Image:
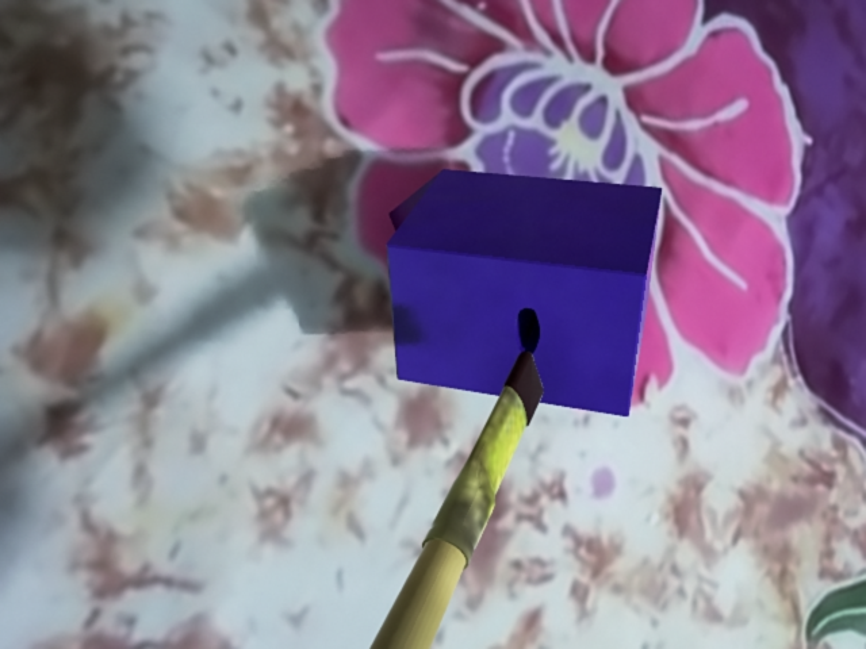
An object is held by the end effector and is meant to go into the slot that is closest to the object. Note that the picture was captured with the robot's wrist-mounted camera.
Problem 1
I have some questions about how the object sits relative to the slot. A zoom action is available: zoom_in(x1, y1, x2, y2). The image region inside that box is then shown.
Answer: zoom_in(400, 210, 710, 520)
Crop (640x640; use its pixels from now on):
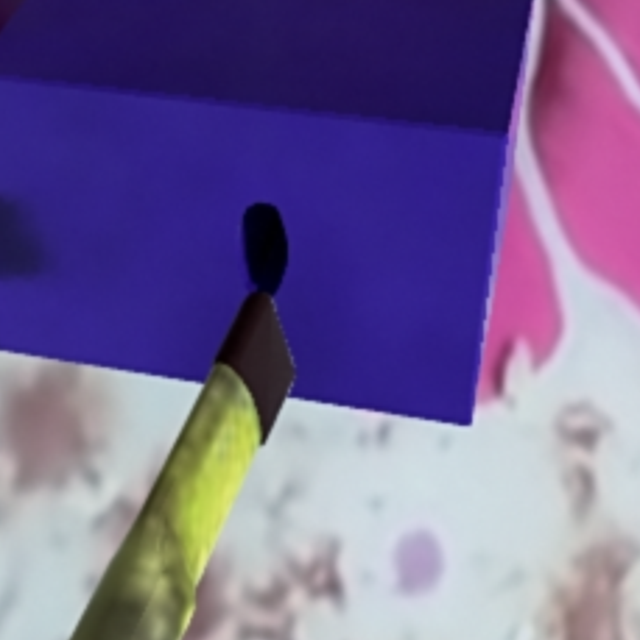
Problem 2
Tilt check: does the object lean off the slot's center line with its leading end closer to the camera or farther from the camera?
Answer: closer
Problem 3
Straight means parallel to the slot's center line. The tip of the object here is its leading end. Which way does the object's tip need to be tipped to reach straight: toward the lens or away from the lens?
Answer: Away from the lens, by 7°.
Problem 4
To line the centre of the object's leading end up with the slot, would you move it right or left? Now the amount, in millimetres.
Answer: 3.5 mm left
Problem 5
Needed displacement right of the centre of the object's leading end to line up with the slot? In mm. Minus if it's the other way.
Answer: -3.5
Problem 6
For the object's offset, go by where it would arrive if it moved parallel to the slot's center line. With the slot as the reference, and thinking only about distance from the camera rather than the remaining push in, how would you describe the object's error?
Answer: Closer to the camera than the target
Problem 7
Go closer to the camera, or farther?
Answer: Farther.
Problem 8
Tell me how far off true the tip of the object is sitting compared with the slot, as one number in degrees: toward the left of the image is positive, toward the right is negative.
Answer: -4°
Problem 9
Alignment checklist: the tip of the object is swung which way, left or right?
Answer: right
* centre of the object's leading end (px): (273, 331)
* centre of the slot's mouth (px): (261, 250)
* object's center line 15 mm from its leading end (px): (215, 450)
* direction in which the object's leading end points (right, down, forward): [0.39, -0.60, 0.70]
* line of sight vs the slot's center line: 35°
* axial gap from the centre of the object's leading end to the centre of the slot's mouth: 16.8 mm
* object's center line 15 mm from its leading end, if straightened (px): (234, 440)
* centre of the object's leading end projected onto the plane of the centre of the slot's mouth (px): (308, 228)
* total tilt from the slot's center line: 8°
